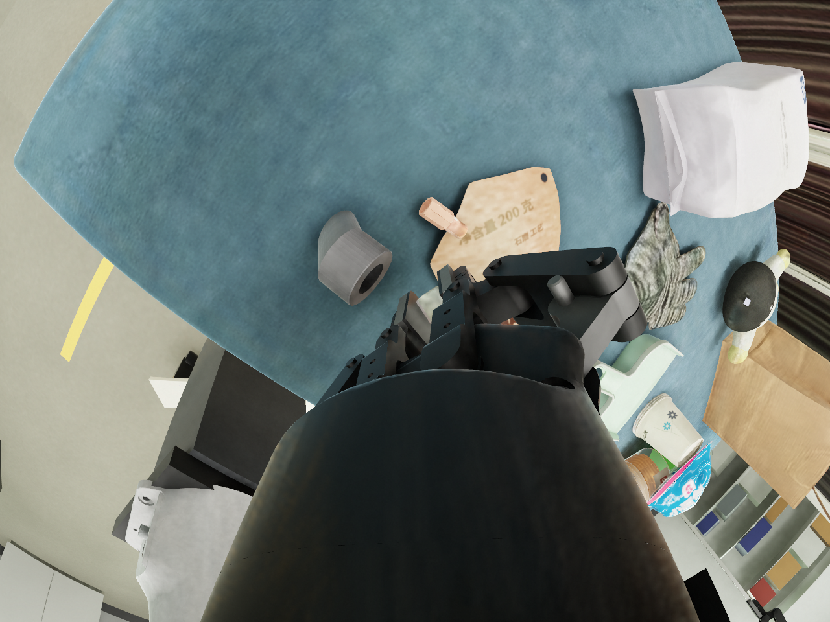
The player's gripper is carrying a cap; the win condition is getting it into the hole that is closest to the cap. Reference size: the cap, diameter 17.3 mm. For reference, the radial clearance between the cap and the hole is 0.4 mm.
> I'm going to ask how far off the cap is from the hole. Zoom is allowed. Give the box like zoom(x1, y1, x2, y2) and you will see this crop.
zoom(310, 210, 460, 360)
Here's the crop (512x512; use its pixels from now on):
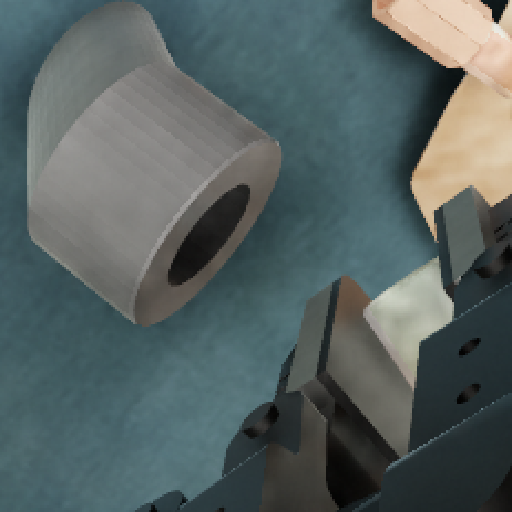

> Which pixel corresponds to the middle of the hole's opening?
x=209, y=235

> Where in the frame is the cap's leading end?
x=410, y=278

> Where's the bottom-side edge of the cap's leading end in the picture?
x=360, y=311

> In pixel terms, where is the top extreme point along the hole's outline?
x=248, y=184

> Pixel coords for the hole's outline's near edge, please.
x=193, y=226

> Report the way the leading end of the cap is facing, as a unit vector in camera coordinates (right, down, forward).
[-0.55, -0.83, 0.05]

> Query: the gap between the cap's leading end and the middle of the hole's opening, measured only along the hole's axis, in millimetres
26

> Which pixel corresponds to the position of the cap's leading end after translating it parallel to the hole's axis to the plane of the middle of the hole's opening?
x=271, y=174

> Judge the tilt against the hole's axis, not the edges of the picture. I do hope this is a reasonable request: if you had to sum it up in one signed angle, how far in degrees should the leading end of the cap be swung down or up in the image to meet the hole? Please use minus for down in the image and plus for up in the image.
-18.8°

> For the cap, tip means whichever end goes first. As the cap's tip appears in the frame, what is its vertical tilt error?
Tip tilted up

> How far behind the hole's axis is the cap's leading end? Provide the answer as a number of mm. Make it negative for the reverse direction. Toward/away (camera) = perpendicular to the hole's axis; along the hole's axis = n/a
6

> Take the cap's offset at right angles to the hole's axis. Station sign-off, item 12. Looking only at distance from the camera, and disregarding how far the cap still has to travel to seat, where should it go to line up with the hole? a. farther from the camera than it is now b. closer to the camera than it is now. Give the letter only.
b

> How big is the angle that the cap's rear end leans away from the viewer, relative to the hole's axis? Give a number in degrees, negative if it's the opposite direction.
4.3

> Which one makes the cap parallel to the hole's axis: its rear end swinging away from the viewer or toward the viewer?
toward
